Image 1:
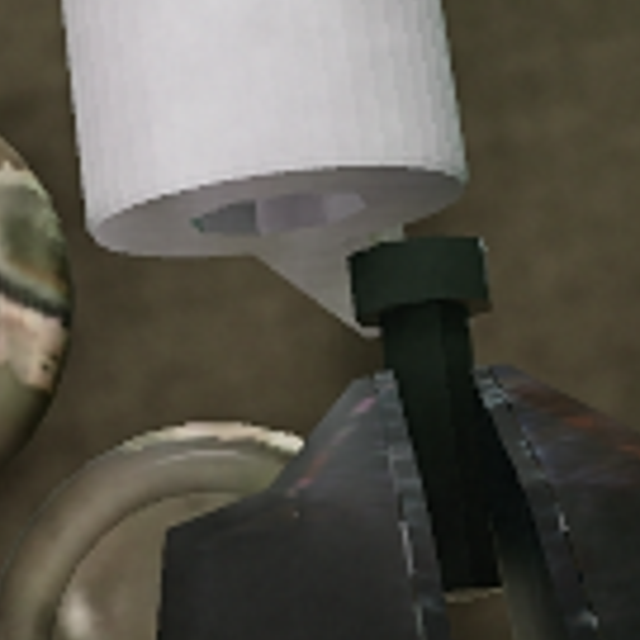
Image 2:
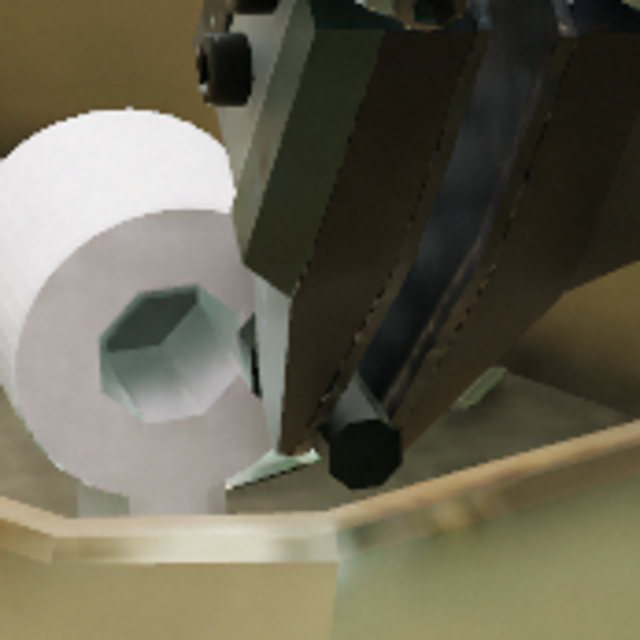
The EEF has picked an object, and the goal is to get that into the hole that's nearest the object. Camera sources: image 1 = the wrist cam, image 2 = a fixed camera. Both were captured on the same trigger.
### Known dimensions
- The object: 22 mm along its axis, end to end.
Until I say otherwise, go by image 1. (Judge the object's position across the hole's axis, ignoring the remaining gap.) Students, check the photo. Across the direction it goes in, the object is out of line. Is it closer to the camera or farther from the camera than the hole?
Closer
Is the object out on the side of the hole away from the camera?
No
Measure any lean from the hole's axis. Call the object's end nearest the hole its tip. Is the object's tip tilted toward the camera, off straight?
No.
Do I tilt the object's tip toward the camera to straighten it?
Yes.
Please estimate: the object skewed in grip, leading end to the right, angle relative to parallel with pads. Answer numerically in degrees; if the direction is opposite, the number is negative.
0
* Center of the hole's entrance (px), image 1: (279, 214)
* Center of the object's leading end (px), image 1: (416, 252)
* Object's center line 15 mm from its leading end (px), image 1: (445, 487)
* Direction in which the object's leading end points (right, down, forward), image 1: [-0.10, -0.96, 0.26]
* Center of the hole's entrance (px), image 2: (170, 354)
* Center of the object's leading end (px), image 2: (293, 344)
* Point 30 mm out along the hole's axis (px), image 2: (275, 522)
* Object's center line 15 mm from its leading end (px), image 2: (342, 420)
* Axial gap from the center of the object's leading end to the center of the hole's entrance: 4.2 mm
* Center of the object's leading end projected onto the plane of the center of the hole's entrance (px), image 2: (278, 322)
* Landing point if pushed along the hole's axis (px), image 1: (407, 189)
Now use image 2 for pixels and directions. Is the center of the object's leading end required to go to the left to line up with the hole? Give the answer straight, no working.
Yes
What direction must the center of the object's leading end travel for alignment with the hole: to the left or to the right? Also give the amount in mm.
8.6 mm left
